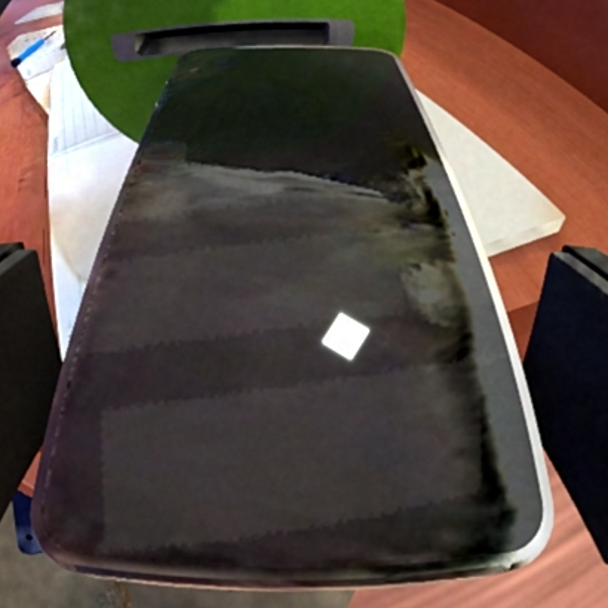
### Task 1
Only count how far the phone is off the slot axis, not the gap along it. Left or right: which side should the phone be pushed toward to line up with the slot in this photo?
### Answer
left
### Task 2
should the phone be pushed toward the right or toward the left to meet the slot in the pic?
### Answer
toward the left
